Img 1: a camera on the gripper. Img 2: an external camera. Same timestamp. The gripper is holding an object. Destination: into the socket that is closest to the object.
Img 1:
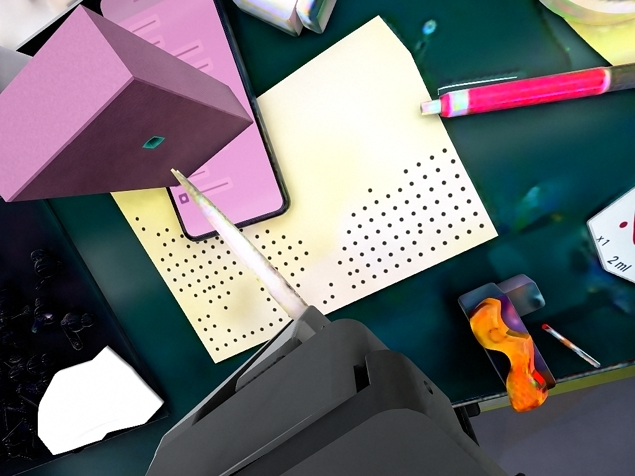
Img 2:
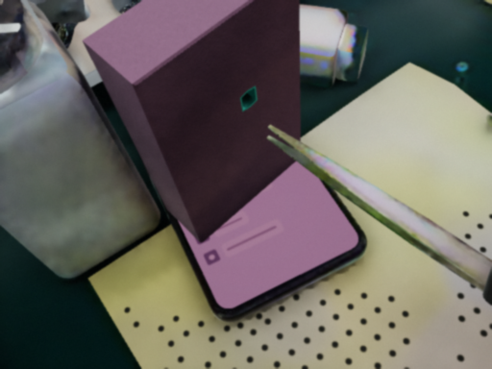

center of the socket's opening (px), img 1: (153, 142)
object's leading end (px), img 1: (174, 169)
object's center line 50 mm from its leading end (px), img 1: (247, 253)
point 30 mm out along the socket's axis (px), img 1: (195, 199)
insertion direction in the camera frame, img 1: [-0.58, -0.81, -0.07]
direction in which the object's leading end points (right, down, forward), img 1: [-0.65, -0.76, -0.06]
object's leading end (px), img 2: (268, 131)
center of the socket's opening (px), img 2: (248, 98)
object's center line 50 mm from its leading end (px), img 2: (385, 208)
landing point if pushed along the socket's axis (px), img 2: (245, 113)
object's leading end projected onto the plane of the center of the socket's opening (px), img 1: (157, 147)

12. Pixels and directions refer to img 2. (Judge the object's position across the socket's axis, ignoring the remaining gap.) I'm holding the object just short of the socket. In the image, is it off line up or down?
down

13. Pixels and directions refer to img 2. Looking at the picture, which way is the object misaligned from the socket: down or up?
Down

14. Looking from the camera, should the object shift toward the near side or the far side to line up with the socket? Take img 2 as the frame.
Near side

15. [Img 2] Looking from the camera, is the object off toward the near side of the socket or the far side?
Far side

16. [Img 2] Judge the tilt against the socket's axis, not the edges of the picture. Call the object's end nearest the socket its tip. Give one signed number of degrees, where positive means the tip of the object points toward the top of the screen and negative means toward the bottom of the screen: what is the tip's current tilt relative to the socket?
-4

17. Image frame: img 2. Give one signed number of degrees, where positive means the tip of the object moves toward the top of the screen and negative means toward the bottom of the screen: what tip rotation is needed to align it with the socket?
4

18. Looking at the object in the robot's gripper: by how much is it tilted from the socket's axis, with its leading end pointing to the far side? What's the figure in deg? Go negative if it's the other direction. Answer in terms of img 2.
-3

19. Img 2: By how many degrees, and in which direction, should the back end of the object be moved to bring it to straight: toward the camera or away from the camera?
3°, toward the camera
